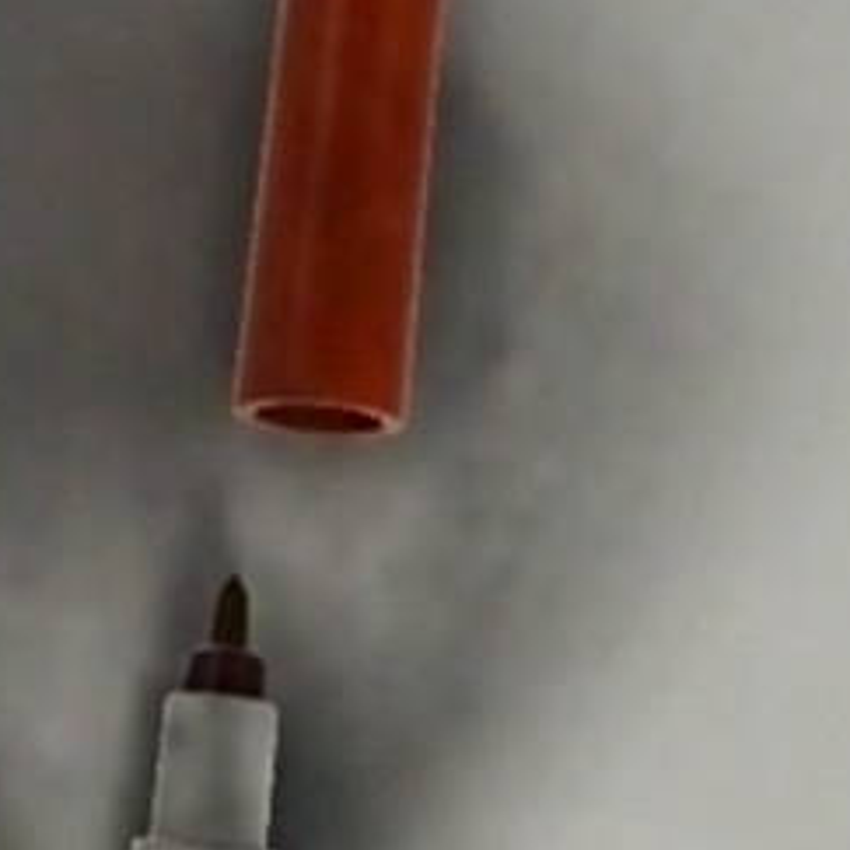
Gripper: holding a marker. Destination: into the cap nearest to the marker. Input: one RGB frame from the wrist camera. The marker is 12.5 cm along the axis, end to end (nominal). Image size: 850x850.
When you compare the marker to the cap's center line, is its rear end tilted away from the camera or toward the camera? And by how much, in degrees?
Toward, 5°

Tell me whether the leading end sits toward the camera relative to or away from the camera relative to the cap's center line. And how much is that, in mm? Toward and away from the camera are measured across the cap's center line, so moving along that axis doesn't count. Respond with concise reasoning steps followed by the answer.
Leading end at (235, 571), cap at (318, 419)
Gap along the axis ≈ 14.1 mm
Pushed straight in, it lands at (250, 409)
Its miss has a component of 4.0 px toward the camera
Scale that way ≈ 2.27 px/mm
Offset = 4.0 / 2.27 = 1.8 mm
=> Toward, 1.8 mm

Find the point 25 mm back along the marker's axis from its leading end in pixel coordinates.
(208, 835)

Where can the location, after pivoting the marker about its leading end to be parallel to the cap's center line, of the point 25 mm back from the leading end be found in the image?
(211, 835)

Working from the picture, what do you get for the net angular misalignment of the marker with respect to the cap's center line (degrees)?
6°
